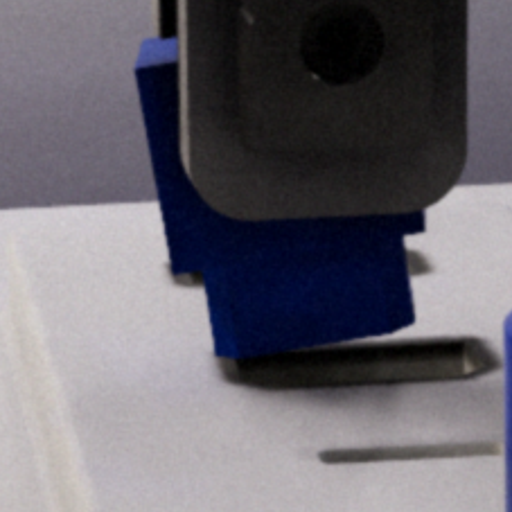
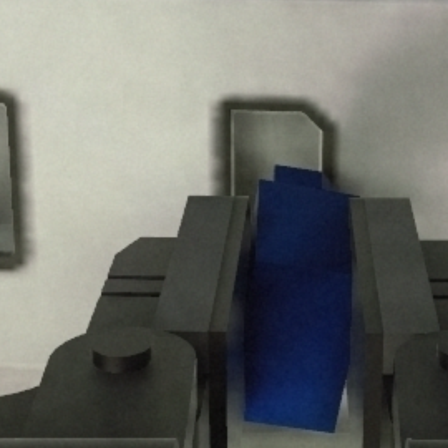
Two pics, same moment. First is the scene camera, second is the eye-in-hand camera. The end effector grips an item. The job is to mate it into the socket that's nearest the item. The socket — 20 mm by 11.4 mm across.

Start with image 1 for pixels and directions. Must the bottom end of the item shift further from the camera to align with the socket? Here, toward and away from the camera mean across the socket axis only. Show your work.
Image 1: leading end at (315, 334), socket at (358, 363)
Image 2: leading end at (294, 227), socket at (276, 187)
Let g be the gap along the axis, d the offset away from image 1's camera, and s the offset to the right in image 1
s ≈ -3.5 mm
In image 1 it looks 2.4 mm out along the axis: 0.97 g + 0.24 d = 2.4
In image 2 it looks 2.6 mm across the axis (right is positive): -0.99 d + 0.1 s = 2.6
Solving: g = 3.2 mm, d = -3.0 mm
So: yes
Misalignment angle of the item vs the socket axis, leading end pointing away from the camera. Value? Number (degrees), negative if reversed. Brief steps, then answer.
If it were straight, the item would be seen about 76° from end-on
It's seen about 74° from end-on
Its back end leans 76 - 74 = 2° nearer to the camera, so its leading end points further from the camera
So: 2
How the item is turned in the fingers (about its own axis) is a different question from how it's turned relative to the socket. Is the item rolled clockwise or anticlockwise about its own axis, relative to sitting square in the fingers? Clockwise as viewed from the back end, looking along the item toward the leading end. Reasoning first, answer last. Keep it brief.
Across its leading end, its midline runs from (215, 350) to (415, 318)
Square in the fingers, that would run from (216, 354) to (413, 314)
So it's rolled about 9° clockwise
So: clockwise
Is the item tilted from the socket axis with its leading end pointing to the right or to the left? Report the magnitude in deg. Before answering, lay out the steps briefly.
Leading end at (315, 334)
10 mm back along its center line: (295, 218)
If it were straight, that would be at (313, 216)
The difference has a component of 18.0 px to the left
At about 12.24 px/mm, that's 18.0 / 12.24 = 1.5 mm
Its back end leans asin(1.5 / 10) = 9° that way, so its leading end points to the right
So: 9 degrees right
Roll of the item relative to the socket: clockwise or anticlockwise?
clockwise
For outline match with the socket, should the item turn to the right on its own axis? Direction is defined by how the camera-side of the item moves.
yes
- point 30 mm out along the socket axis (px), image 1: (353, 6)
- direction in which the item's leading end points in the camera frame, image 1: [0.19, 0.94, 0.29]
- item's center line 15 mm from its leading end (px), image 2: (295, 294)
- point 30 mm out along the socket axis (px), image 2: (270, 288)
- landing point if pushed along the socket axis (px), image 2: (295, 217)
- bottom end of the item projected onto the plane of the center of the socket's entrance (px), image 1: (315, 372)
